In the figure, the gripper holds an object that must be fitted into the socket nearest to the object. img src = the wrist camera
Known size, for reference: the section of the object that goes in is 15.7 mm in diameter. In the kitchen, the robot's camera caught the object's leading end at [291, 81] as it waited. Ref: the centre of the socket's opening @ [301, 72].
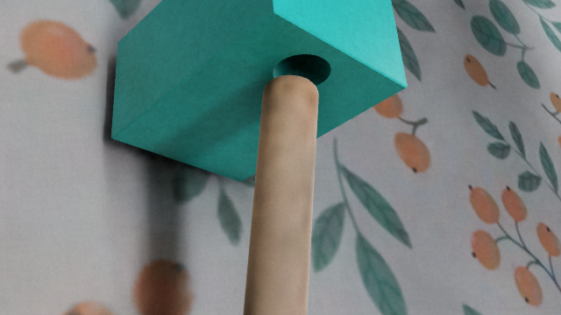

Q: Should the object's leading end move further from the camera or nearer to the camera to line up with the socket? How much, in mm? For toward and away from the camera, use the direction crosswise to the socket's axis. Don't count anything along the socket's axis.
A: Nearer, 1.9 mm
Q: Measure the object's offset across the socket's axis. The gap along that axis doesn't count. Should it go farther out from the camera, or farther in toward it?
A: Farther in toward the camera, 1.9 mm.
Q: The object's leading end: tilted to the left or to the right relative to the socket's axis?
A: Right
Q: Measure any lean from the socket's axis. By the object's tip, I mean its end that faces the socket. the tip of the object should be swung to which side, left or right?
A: left
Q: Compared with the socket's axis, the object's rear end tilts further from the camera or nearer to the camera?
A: Further
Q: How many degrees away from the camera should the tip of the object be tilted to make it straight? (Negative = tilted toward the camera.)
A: 5.6°
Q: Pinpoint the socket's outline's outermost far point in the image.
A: [303, 88]
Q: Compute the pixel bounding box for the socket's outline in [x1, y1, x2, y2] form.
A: [272, 54, 331, 89]
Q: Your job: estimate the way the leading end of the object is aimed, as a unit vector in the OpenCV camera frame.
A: [0.07, -0.92, 0.38]
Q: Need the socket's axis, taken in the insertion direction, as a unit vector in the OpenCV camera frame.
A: [-0.06, -0.88, 0.48]
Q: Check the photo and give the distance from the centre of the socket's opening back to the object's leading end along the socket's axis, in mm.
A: 1.3 mm
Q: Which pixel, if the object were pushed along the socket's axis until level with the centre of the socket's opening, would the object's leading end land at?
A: [291, 77]
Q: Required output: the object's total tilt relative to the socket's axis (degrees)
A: 9.8°
